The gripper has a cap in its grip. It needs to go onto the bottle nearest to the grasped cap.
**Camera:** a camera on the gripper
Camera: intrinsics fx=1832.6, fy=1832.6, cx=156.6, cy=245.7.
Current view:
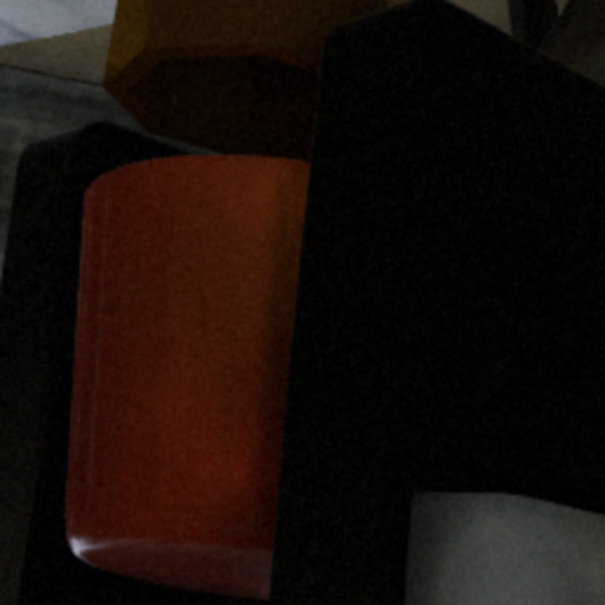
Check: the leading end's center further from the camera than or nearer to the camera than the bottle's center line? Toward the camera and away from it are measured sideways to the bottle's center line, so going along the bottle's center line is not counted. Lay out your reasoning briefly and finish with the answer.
Leading end at (277, 219), bottle at (258, 107)
Gap along the axis ≈ 6.7 mm
Pushed straight on, it lands at (291, 117)
Its miss has a component of 5.4 px further from the camera
Scale that way ≈ 6.12 px/mm
Offset = 5.4 / 6.12 = 0.9 mm
=> further
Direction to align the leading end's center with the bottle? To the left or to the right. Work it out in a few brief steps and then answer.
Leading end at (277, 219), bottle at (258, 107)
Gap along the axis ≈ 6.7 mm
Pushed straight on, it lands at (291, 117)
Its miss has a component of 34.8 px to the right
Scale that way ≈ 16.39 px/mm
Offset = 34.8 / 16.39 = 2.1 mm
=> left
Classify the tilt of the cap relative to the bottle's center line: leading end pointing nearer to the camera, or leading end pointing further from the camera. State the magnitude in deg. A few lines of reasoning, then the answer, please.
If it were straight, the cap would be seen about 71° from end-on
It's seen about 72° from end-on
Its back end leans 72 - 71 = 1° further from the camera, so its leading end points nearer to the camera
=> nearer, 1 deg
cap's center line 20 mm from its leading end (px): (238, 550)
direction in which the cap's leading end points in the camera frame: [0.13, -0.95, 0.29]
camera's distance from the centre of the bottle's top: 11.2 cm
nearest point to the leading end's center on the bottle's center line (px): (243, 210)
